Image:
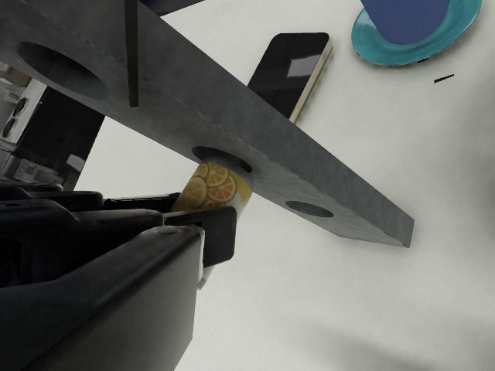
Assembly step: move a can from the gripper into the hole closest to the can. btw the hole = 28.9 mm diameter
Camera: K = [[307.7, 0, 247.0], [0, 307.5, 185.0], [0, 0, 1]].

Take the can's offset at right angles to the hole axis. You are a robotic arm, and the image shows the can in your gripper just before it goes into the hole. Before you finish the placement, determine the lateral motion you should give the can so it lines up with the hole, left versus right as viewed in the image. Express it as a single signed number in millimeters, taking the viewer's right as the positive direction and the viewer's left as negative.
-5.1 mm

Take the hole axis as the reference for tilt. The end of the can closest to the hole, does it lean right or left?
It leans right.

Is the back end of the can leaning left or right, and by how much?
Left, 10°

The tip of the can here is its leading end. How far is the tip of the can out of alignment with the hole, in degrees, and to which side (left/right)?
10 degrees, right

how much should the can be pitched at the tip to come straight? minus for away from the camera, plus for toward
+10°

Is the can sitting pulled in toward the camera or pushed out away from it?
Pushed out away from the camera, 4.0 mm.
